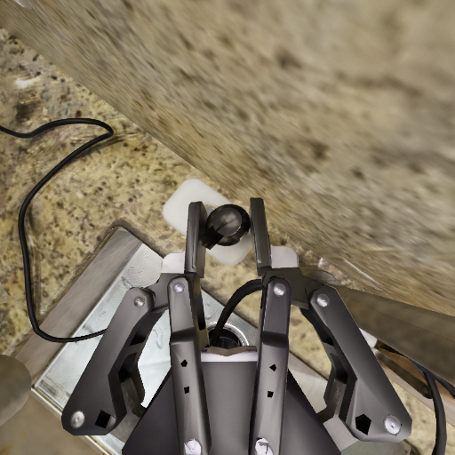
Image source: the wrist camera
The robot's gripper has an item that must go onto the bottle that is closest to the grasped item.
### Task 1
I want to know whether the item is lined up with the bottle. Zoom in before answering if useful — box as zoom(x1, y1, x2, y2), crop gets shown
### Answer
zoom(150, 170, 290, 310)
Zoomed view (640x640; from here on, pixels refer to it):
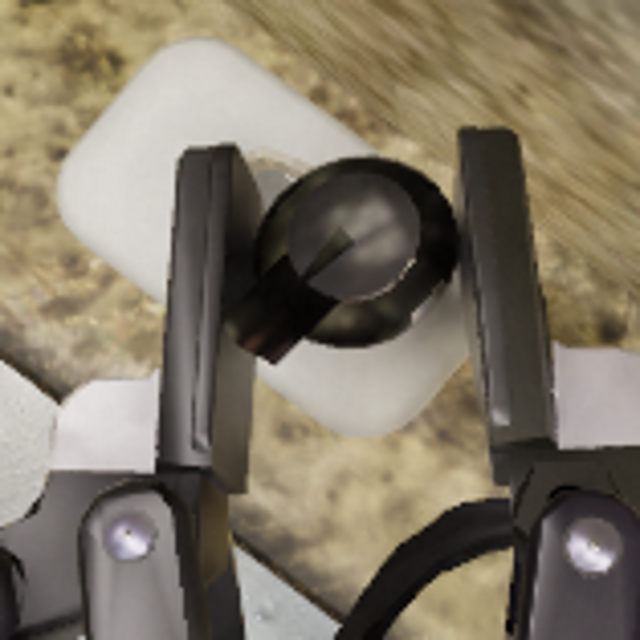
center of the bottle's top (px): [262, 216]
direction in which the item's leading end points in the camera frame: [0.02, 0.09, 1.00]
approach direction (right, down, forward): [0.02, 0.11, 0.99]
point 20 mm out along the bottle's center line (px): [244, 189]
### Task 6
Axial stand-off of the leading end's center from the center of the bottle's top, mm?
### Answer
Hard to tell from nearly end-on: roughly 0 to 7 mm. A side view would help.
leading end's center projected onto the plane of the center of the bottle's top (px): [358, 262]
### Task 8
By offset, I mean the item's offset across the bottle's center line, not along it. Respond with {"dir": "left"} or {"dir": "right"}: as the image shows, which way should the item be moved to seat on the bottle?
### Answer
{"dir": "left"}
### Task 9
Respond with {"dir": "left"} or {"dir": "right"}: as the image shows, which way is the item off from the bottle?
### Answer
{"dir": "right"}
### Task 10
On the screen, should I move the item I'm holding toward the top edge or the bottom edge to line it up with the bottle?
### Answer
top
